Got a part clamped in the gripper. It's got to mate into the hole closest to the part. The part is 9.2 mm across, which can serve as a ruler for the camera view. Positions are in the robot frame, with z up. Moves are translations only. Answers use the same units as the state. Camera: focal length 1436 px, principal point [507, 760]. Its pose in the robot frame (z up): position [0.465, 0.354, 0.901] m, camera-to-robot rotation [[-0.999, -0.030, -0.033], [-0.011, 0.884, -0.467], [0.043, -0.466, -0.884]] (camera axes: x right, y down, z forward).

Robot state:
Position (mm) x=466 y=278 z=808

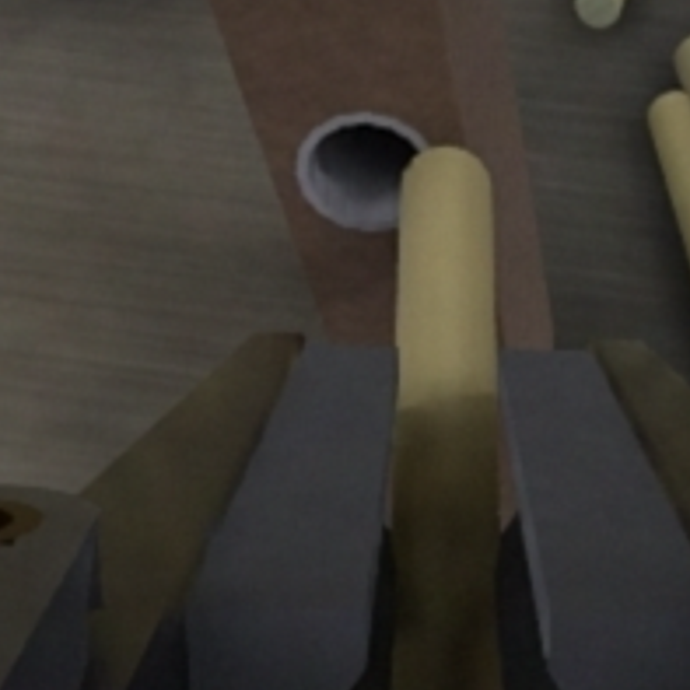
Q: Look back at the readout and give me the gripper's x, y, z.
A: x=466 y=278 z=808

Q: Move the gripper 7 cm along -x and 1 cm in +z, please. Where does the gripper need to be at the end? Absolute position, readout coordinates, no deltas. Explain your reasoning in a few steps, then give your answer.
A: Now at x=466 y=278 z=808
Move by x=-70 y=0 z=10
x: 466 - 70 = 396
y: 278 + 0 = 278
z: 808 + 10 = 818
=> x=396 y=278 z=818
